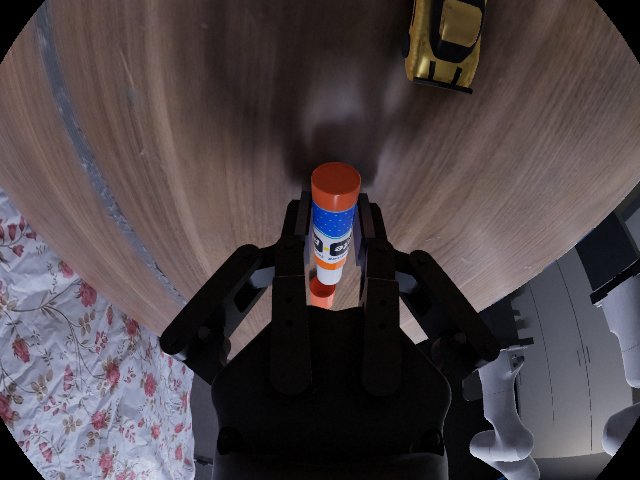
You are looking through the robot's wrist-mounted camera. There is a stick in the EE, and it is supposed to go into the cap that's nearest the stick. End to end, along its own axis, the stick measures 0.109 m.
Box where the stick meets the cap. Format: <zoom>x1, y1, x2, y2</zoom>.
<zoom>250, 190, 390, 330</zoom>
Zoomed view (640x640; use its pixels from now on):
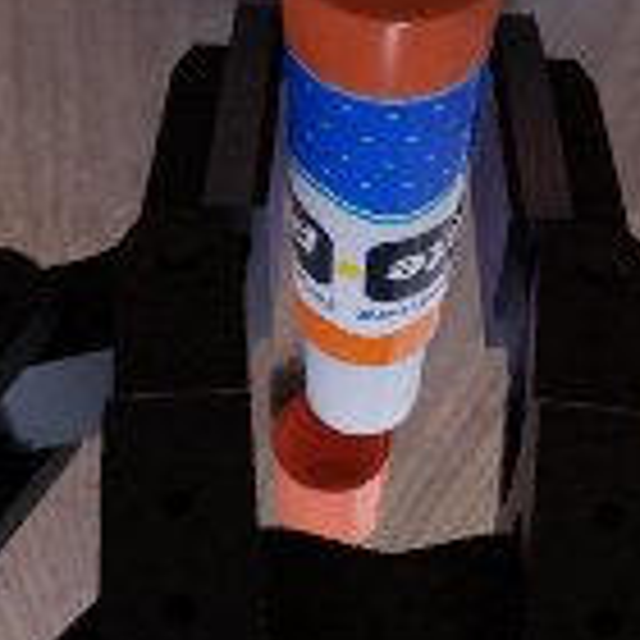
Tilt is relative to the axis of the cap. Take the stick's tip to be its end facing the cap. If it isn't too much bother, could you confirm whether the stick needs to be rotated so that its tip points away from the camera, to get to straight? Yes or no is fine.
No
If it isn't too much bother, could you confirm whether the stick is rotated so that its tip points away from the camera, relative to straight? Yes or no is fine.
Yes
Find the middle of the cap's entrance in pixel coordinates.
(331, 438)
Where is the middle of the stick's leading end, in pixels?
(362, 383)
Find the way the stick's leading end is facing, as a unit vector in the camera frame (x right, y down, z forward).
[0.00, 0.54, 0.84]
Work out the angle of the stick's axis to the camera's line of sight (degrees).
25.0°
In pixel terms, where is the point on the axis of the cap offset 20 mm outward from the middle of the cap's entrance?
(333, 393)
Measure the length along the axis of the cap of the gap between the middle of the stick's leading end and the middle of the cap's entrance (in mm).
29.5 mm
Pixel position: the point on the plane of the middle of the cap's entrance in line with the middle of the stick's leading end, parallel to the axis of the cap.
(357, 450)
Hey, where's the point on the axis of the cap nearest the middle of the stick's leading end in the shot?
(334, 369)
